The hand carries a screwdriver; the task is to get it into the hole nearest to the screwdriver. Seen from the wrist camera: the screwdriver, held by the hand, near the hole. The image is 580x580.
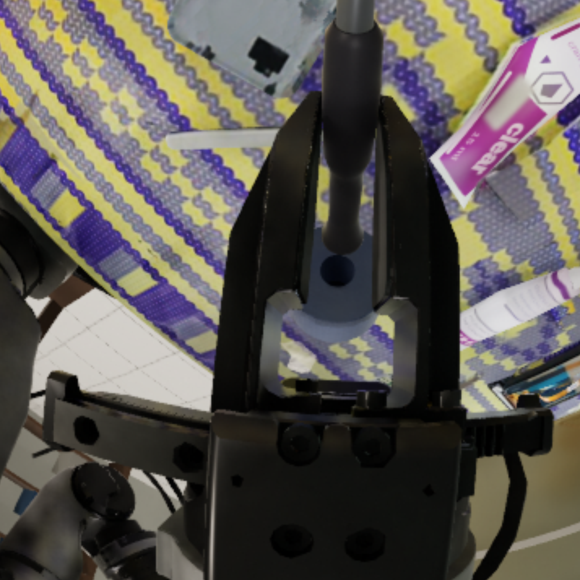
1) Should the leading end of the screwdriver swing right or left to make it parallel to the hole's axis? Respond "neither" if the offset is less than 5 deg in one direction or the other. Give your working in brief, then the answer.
Leading end at (342, 237)
50 mm back along its center line: (347, 150)
If it were straight, that would be at (350, 150)
The difference has a component of 2.3 px left
At about 3.62 px/mm, that's 2.3 / 3.62 = 0.6 mm
Its rear end leans asin(0.6 / 50) = 1° that way, so its leading end points right
Final answer: neither
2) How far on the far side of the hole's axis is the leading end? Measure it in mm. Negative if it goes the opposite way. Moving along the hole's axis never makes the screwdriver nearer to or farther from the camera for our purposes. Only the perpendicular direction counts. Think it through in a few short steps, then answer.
Leading end at (342, 237), hole at (337, 270)
Gap along the axis ≈ 41.4 mm
Pushed straight in, it lands at (338, 279)
Its miss has a component of 8.7 px to the near side
Scale that way ≈ 1.96 px/mm
Offset = 8.7 / 1.96 = 4.4 mm
Final answer: -4.4
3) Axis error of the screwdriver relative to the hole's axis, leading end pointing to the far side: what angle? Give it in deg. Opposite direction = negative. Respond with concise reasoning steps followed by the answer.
Leading end at (342, 237)
50 mm back along its center line: (347, 150)
If it were straight, that would be at (350, 150)
The difference has a component of 0.5 px to the near side
At about 2.76 px/mm, that's 0.5 / 2.76 = 0.2 mm
Its rear end leans asin(0.2 / 50) = 0° that way
Final answer: 0
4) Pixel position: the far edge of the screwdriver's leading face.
(344, 219)
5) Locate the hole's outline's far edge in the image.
(339, 254)
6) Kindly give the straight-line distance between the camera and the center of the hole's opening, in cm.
19.6 cm
